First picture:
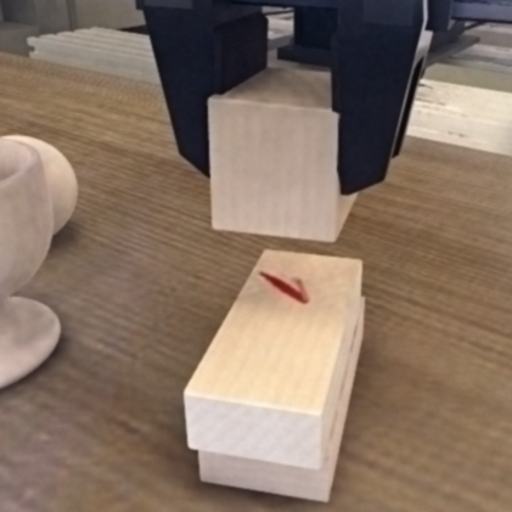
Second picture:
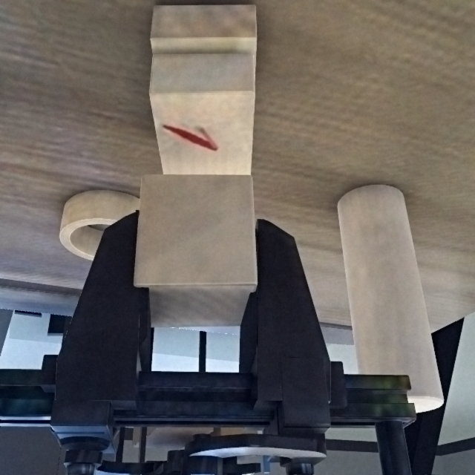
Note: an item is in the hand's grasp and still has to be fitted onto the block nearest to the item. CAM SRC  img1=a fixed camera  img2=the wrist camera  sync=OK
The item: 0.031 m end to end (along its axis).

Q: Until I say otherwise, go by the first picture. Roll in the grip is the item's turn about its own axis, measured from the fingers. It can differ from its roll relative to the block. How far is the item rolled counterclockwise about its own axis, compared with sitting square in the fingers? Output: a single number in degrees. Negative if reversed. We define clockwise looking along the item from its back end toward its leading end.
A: +3

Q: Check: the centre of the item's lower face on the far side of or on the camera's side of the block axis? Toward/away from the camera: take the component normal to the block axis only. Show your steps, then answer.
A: The first picture: leading end at [290, 209], block at [287, 314]
The second picture: leading end at [196, 204], block at [206, 161]
Let g be the gap along the axis, d the offset away from the first picture's camera, and s the offset to the right in the first picture
s ≈ 0.8 mm
In the first picture it looks 25.0 mm out along the axis: 0.81 g + 0.58 d = 25.0
In the second picture it looks 12.1 mm out along the axis: 0.79 g - 0.58 d - 0.18 s = 12.1
Solving: g = 23.3 mm, d = 10.6 mm
=> far side

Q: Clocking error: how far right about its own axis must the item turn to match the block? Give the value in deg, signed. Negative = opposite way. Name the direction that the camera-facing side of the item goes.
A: +3

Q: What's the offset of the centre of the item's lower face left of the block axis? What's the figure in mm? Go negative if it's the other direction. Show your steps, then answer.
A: Leading end at [290, 209], block at [287, 314]
Gap along the axis ≈ 23.2 mm
Pushed straight on, it lands at [291, 289]
Its miss has a component of 3.3 px right
Scale that way ≈ 4.0 px/mm
Offset = 3.3 / 4.0 = 0.8 mm
=> -0.8

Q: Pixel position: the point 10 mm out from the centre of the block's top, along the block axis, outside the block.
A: [287, 279]

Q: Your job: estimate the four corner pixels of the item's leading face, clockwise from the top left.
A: [255, 179], [360, 191], [334, 246], [211, 230]

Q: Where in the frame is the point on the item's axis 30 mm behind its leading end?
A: [290, 90]

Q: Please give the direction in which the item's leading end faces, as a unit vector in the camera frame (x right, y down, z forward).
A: [-0.02, 0.93, 0.38]

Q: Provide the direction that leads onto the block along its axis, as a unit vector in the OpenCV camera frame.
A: [-0.03, 0.93, 0.38]

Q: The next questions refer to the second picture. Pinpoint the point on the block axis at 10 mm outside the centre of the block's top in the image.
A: [205, 187]

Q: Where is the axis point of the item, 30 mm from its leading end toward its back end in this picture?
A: [193, 304]

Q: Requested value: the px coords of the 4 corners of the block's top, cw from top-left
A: [147, 92], [256, 92], [249, 211], [169, 211]

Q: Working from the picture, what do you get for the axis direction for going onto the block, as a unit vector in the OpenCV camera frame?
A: [-0.01, -0.87, 0.49]

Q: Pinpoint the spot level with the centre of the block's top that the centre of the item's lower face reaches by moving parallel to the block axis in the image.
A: [199, 139]
